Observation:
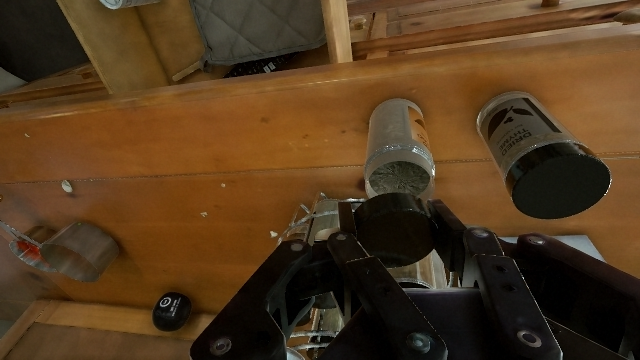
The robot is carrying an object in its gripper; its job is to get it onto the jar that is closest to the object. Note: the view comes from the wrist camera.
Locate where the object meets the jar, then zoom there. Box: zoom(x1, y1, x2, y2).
zoom(310, 80, 470, 240)
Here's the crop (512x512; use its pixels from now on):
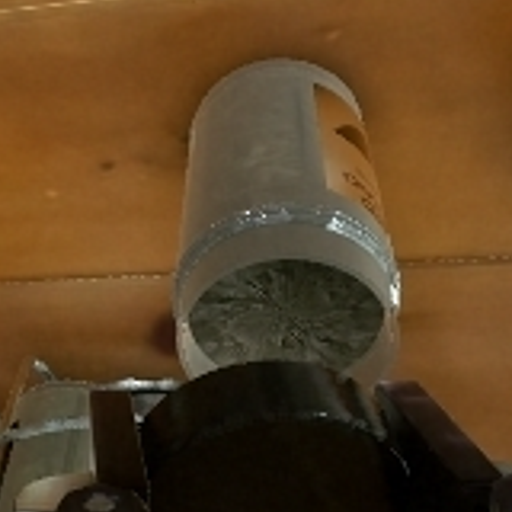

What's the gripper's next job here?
Tilt the object's tail end 9.5° left, pivoting on its leading end. Move the object 5 mm right and 4 mm toward the camera. Then slide it straight on.

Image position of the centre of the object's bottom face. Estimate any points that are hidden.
(257, 460)

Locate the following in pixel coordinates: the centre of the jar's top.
(285, 344)

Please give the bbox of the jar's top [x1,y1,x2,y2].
[176, 253, 399, 423]

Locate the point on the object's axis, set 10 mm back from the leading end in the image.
(268, 504)

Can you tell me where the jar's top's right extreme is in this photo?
(400, 341)

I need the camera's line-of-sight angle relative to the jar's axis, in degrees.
37.9°

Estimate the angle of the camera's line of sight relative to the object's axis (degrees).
46.0°

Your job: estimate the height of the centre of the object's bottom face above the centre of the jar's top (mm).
26 mm

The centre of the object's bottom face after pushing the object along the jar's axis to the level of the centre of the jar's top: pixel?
(256, 363)

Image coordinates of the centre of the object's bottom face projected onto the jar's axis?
(290, 441)

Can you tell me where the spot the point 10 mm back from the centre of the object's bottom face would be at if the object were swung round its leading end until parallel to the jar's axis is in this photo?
(258, 504)

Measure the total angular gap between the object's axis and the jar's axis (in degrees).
9.6°
